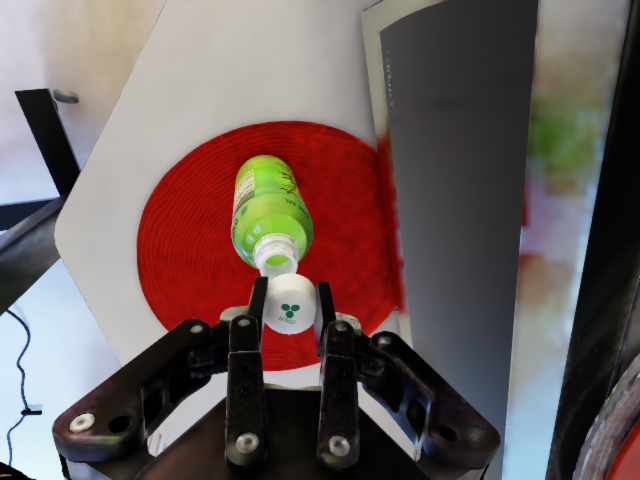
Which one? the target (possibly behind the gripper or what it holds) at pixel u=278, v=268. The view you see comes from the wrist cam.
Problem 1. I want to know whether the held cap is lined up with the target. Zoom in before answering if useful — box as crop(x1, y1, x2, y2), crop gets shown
crop(230, 230, 350, 350)
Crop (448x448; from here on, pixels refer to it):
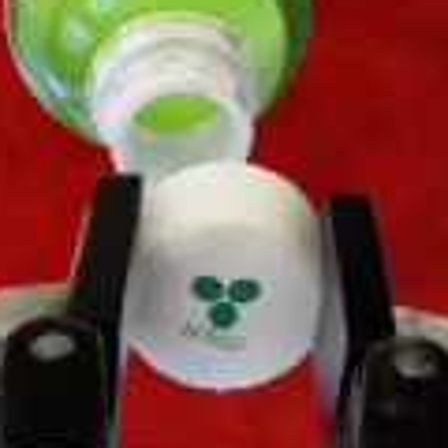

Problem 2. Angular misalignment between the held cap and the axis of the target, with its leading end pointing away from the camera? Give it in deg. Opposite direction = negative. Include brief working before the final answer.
Leading end at (225, 242)
10 mm back along its center line: (224, 280)
If it were straight, that would be at (232, 281)
The difference has a component of 1.9 px towards the camera
At about 5.5 px/mm, that's 1.9 / 5.5 = 0.3 mm
Its back end leans asin(0.3 / 10) = 2° that way, so its leading end points away from the camera
Answer: 2
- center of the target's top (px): (181, 143)
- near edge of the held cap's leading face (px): (212, 159)
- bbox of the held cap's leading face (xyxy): [127, 158, 322, 321]
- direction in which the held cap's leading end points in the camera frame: [-0.07, -0.42, 0.91]
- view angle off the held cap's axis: 34°
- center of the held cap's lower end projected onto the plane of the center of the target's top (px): (205, 134)
